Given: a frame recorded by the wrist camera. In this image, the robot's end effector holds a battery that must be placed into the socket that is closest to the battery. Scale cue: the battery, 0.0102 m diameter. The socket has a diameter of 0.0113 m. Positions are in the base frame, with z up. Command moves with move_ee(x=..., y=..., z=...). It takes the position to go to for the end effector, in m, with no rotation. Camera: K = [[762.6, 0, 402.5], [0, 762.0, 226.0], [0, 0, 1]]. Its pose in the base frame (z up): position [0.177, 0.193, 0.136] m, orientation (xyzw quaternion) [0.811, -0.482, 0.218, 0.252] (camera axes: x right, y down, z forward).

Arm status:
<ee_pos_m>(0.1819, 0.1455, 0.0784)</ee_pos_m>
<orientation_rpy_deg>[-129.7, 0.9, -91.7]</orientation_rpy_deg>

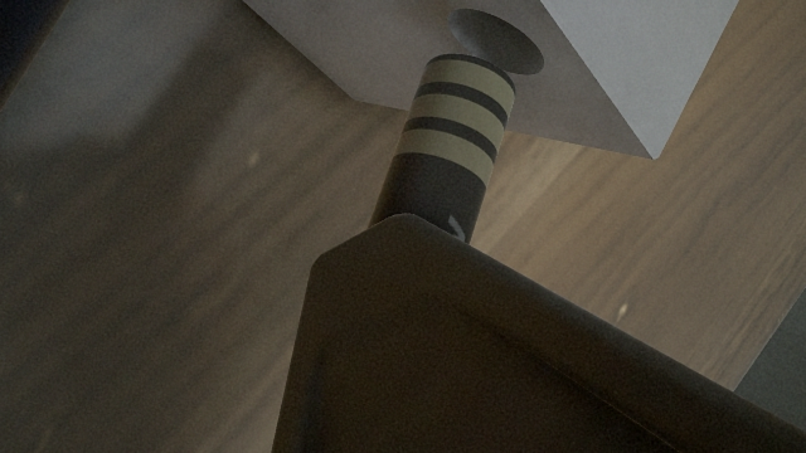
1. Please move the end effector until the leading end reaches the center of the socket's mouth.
move_ee(x=0.1850, y=0.1463, z=0.0806)
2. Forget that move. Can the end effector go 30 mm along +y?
move_ee(x=0.1819, y=0.1755, z=0.0784)
